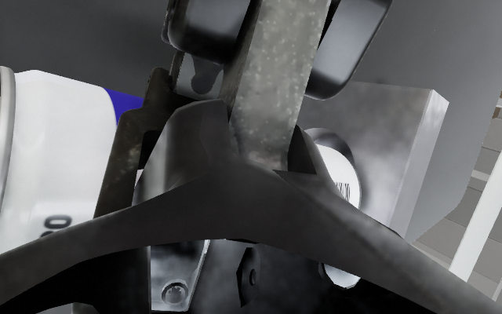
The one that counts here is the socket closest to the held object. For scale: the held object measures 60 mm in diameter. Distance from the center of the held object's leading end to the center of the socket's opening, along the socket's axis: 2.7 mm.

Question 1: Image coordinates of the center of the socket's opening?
(312, 173)
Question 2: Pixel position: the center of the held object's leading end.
(319, 193)
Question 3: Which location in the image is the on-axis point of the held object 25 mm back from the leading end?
(294, 191)
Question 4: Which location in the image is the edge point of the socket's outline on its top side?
(315, 127)
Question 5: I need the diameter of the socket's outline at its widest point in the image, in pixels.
94
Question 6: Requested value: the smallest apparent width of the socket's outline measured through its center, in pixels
78
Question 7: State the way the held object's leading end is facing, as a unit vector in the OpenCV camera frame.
[0.72, 0.13, 0.68]
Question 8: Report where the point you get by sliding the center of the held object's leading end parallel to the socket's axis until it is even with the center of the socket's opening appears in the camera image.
(321, 193)
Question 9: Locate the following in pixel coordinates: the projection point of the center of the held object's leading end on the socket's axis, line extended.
(309, 173)
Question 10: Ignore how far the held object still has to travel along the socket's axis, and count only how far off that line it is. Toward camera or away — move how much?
9 mm away from the camera.
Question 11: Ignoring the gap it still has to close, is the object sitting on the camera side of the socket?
Yes
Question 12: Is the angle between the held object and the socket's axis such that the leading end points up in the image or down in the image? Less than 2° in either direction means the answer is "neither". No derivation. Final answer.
neither
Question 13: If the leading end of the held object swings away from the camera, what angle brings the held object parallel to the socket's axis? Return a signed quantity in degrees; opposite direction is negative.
+1
